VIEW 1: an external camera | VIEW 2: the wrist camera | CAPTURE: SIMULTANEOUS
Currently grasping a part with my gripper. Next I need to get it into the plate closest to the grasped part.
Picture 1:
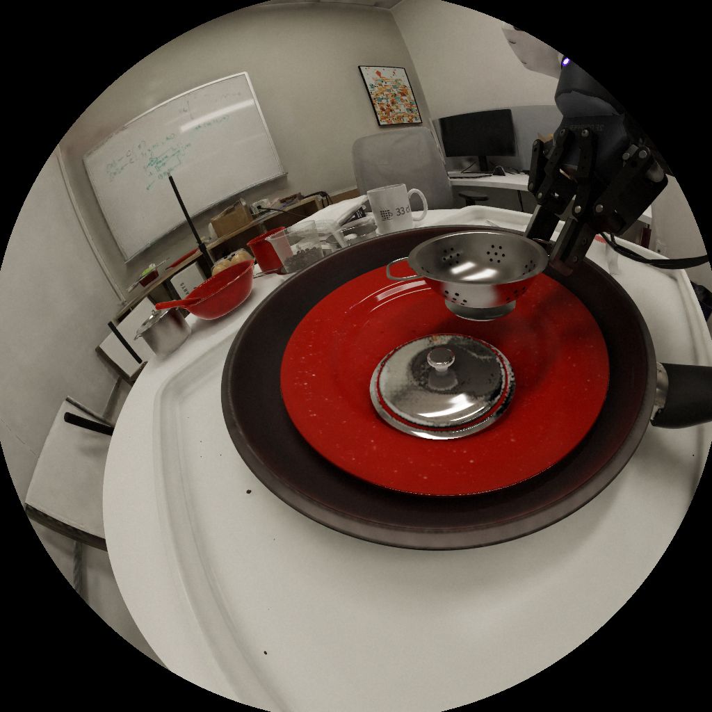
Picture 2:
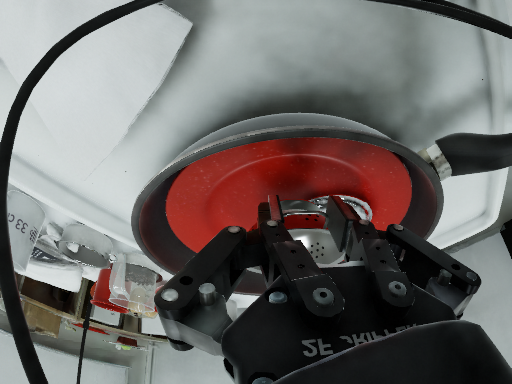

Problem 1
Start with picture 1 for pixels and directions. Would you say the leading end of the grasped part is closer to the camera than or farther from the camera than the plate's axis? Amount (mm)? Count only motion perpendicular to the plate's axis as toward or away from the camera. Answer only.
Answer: farther, 14.2 mm

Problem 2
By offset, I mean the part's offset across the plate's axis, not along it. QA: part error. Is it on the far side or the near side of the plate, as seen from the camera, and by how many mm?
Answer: Far side, 14.2 mm

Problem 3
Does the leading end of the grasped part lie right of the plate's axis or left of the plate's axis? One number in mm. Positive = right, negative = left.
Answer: 29.9

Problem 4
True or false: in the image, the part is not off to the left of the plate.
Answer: True

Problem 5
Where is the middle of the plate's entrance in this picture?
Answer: (442, 317)

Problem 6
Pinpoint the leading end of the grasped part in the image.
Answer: (480, 299)

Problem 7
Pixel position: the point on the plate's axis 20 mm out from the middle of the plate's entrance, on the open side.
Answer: (440, 294)

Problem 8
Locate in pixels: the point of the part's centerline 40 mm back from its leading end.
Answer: (477, 250)

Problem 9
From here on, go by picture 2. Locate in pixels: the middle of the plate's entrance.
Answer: (291, 227)

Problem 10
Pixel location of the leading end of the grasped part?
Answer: (289, 216)

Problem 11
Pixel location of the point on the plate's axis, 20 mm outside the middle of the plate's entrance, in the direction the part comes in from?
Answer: (293, 244)

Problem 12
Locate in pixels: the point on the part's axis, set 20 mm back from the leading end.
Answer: (291, 235)

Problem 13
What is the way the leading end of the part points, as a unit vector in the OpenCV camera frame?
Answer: [0.00, -0.80, 0.59]

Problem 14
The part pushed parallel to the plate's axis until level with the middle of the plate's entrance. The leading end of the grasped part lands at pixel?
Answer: (289, 210)

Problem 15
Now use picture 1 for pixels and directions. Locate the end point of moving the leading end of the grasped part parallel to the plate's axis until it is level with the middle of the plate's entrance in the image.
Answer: (480, 306)

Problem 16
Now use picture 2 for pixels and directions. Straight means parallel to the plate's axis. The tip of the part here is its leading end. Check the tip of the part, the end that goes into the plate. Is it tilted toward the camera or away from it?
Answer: Toward the camera

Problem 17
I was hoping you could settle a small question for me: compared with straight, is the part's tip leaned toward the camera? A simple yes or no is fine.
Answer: Yes
